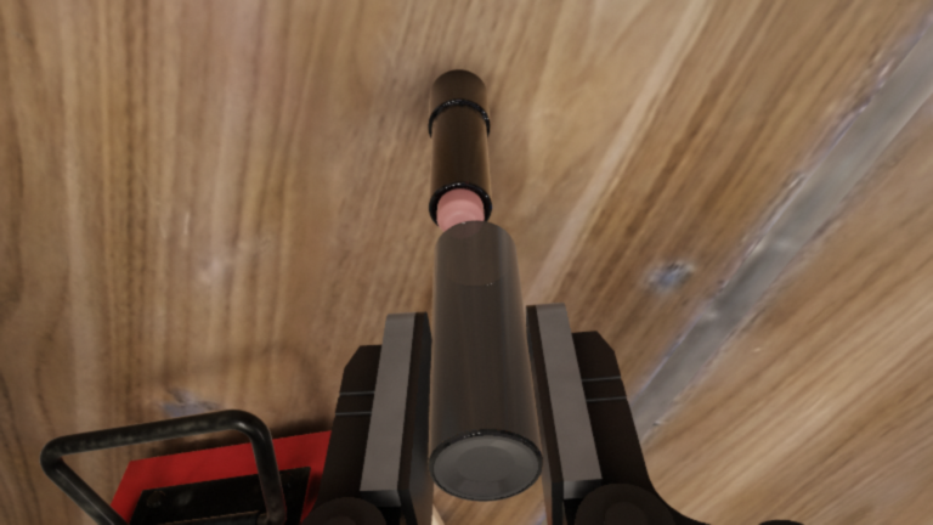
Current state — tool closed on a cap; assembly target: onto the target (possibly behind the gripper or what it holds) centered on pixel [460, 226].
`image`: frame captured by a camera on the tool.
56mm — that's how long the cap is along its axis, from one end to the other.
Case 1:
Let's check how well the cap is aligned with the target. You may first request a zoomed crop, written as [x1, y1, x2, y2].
[340, 140, 570, 370]
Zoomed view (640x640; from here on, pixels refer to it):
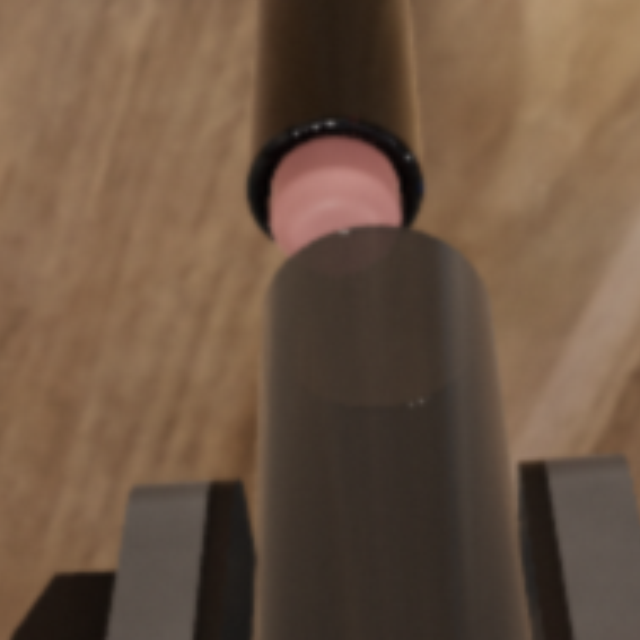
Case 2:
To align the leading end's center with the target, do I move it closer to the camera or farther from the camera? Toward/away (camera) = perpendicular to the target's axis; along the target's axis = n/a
Farther
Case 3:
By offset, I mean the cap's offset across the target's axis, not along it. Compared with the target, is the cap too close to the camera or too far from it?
Too close
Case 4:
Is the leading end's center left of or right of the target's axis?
Right
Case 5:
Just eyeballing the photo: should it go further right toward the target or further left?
It should go further left.
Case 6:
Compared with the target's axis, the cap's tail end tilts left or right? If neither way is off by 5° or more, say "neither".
neither
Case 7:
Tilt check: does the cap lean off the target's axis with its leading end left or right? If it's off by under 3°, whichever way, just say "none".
none
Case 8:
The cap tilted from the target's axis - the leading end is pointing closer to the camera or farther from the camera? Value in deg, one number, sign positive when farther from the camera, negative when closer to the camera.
4
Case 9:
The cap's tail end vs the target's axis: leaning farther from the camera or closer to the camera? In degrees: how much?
Closer, 4°
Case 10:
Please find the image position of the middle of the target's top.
(336, 241)
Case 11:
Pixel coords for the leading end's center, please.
(375, 320)
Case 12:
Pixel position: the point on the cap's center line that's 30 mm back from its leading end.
(388, 585)
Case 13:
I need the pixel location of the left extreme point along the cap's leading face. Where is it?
(260, 324)
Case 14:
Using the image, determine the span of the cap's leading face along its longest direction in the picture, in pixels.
231 px
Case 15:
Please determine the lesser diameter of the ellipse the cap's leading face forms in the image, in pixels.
185 px
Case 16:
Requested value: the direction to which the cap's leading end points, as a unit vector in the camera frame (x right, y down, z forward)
[-0.02, -0.60, 0.80]
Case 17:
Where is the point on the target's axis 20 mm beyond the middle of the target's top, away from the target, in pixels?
(338, 396)
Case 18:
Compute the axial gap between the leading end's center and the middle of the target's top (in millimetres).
13.5 mm
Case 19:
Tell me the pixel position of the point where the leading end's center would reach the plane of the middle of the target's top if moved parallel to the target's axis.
(371, 219)
